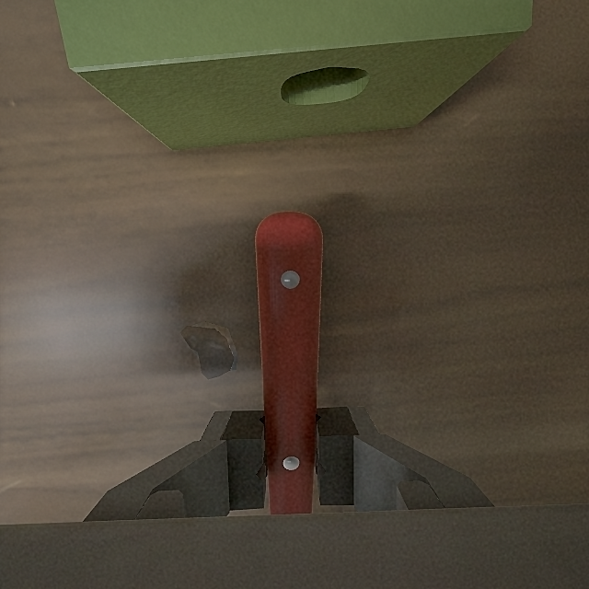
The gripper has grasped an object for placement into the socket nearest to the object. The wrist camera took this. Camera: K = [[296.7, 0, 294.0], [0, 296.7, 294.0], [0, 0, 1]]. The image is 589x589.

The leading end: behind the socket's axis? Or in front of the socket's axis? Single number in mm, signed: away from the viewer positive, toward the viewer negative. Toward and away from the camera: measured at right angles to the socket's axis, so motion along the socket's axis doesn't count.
-1

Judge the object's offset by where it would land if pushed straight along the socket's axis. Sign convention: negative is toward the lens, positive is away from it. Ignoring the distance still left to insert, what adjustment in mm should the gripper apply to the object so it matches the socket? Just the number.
1

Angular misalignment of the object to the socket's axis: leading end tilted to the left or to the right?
Right

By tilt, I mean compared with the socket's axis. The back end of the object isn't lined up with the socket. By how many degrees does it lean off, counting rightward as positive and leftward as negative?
-6°
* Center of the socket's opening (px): (324, 88)
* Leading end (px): (288, 211)
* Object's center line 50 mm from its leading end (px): (290, 399)
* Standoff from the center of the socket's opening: 26 mm
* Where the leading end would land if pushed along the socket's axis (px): (276, 92)
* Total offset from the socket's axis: 11 mm
